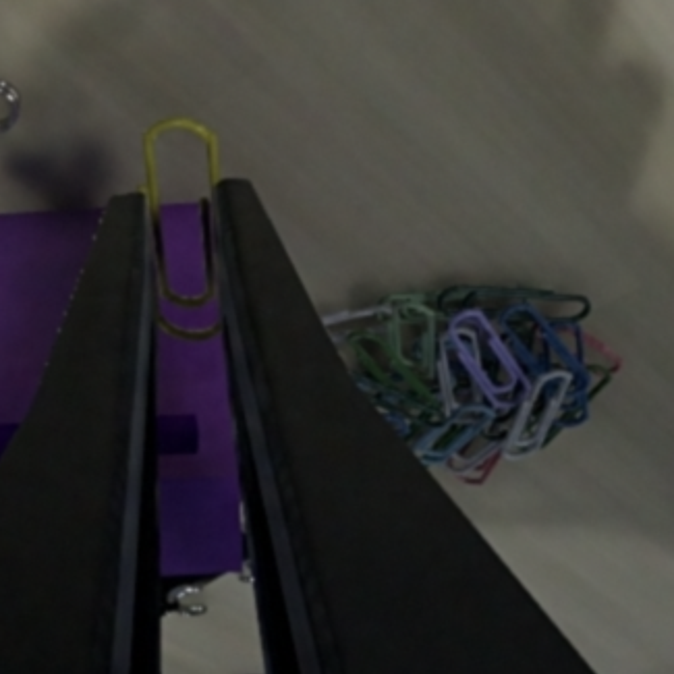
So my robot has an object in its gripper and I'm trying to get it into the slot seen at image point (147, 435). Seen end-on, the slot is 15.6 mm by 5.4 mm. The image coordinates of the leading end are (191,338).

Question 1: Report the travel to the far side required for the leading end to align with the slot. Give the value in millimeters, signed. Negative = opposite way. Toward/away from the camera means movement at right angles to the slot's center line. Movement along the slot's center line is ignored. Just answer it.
-5.5
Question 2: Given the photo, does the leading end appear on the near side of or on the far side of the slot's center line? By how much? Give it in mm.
5.5 mm to the far side
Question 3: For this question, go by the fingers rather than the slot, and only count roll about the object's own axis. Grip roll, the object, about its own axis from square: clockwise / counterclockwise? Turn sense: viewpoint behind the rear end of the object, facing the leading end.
clockwise
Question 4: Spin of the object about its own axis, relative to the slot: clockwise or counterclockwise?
clockwise
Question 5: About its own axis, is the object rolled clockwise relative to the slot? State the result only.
yes
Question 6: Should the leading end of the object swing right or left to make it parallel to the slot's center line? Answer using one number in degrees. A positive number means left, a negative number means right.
0.0
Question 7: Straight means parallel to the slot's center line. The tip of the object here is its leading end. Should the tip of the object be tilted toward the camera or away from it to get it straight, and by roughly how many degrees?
Away from the camera, 2.8°
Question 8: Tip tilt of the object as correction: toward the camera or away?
As correction, the tip should be tilted 2.8° away from the camera.
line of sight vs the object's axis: 35.9°
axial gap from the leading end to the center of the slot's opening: 12.4 mm
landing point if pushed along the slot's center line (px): (195,388)
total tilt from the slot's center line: 2.8°
